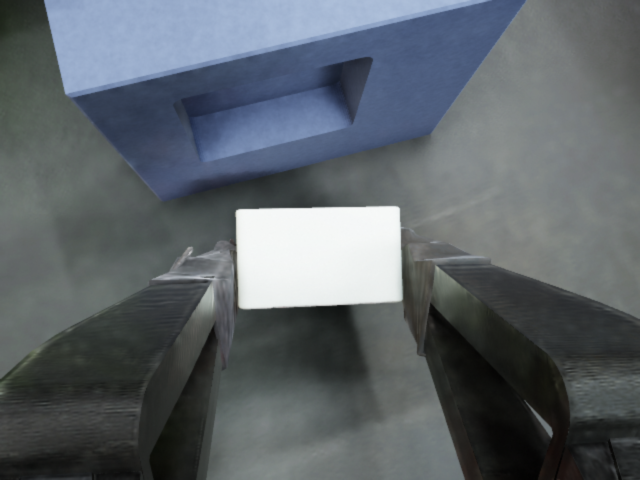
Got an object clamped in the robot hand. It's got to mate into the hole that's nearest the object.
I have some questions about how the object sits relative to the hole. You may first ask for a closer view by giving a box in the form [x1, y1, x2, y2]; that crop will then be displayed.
[100, 20, 450, 370]
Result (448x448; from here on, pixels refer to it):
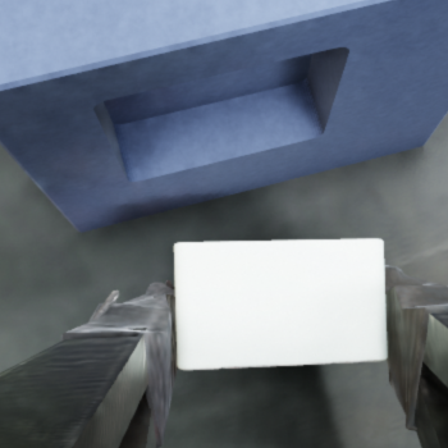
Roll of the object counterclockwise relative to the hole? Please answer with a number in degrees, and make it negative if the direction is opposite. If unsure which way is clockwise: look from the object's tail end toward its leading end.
-3
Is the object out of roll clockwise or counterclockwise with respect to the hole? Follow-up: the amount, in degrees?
clockwise, 3 degrees
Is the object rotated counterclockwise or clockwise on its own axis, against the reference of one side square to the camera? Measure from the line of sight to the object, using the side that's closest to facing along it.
clockwise
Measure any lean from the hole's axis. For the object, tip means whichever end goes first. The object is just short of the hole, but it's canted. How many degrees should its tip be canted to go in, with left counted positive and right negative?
+14°
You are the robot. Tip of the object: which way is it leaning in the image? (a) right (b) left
a
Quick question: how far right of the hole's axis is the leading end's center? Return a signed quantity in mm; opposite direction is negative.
1.7
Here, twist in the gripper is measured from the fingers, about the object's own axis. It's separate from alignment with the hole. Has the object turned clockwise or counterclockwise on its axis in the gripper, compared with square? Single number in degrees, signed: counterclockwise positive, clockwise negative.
-4
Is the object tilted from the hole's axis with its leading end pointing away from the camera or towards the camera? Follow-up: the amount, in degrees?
towards, 6 degrees
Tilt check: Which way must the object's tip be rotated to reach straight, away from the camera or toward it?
The tip must be rotated 6° away from the camera.
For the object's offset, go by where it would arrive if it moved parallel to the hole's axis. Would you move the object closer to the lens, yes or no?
Yes
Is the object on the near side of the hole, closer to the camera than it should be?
No
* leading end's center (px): (270, 248)
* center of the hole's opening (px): (225, 122)
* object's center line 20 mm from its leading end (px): (273, 351)
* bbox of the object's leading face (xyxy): [173, 237, 387, 257]
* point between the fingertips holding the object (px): (274, 290)
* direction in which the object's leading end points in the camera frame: [-0.03, -1.00, 0.04]
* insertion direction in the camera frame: [-0.27, -0.95, 0.14]
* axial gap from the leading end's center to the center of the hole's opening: 23.2 mm
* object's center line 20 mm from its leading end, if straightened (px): (298, 347)
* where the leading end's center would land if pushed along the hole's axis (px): (239, 138)
